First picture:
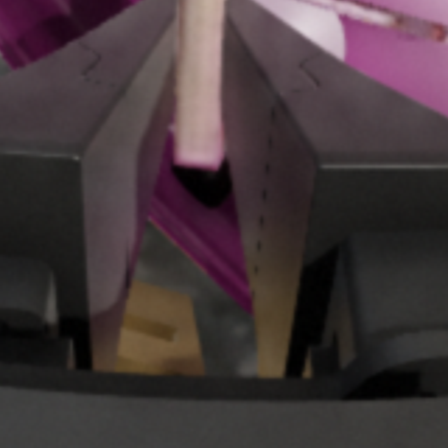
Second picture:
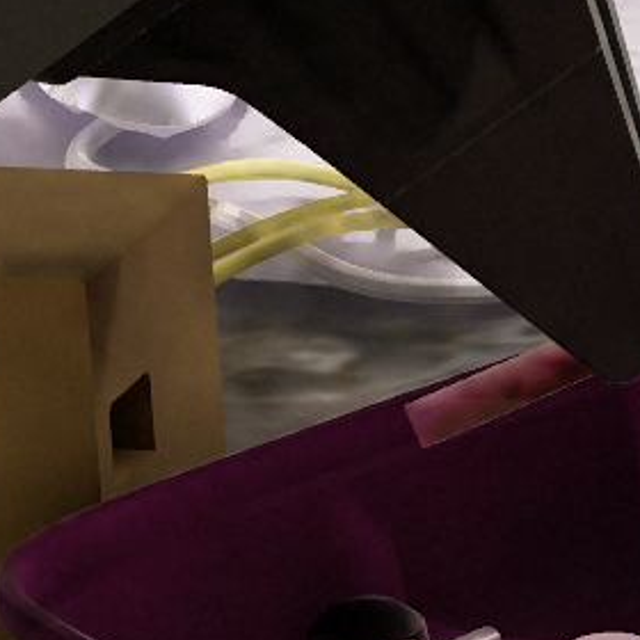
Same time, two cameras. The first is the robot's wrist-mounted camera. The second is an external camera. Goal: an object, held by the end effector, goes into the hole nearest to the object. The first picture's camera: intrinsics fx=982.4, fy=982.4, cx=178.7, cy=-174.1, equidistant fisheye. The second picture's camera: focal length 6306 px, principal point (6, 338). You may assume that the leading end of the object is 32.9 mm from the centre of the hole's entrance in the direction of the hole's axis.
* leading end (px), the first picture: (198, 161)
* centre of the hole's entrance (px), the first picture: (144, 326)
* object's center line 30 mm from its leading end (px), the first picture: (205, 4)
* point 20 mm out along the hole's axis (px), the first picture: (178, 226)
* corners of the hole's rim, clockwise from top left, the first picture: (111, 308), (176, 327), (178, 344), (110, 324)
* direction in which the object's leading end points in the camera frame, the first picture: [-0.03, 0.98, 0.19]
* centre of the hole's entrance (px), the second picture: (132, 428)
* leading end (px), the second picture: (418, 425)
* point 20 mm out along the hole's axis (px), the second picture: (305, 438)
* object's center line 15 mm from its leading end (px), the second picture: (546, 370)
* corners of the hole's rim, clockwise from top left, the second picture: (108, 405), (149, 368), (155, 451), (114, 489)
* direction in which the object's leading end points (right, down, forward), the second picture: [-0.89, 0.40, 0.22]
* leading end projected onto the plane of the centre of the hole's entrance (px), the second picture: (132, 409)
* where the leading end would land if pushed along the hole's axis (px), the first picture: (141, 328)
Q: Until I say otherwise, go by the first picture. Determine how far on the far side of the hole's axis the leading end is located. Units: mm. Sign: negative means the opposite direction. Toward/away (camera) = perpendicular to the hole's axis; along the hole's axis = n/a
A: -2.1
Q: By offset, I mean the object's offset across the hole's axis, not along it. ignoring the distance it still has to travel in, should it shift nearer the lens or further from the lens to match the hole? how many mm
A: further from the lens, 2.1 mm
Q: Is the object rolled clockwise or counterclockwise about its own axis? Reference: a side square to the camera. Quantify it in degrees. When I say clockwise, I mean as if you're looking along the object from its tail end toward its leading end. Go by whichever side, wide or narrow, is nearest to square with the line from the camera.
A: Can't tell exactly from this view: somewhere between 22° clockwise and 7° counterclockwise. I'd look again from closer, or from another side.
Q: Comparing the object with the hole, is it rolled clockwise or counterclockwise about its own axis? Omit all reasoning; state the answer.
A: clockwise
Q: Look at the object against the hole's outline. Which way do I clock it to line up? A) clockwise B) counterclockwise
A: B
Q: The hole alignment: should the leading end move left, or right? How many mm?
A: right, 0.3 mm
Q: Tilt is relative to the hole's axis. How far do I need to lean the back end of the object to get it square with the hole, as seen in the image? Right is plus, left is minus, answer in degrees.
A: 13°
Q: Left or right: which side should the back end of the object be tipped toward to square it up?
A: Right
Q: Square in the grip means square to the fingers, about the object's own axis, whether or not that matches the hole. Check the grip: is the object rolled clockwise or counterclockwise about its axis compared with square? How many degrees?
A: clockwise, 14°
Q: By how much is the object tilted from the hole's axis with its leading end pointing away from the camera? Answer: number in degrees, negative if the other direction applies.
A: 24
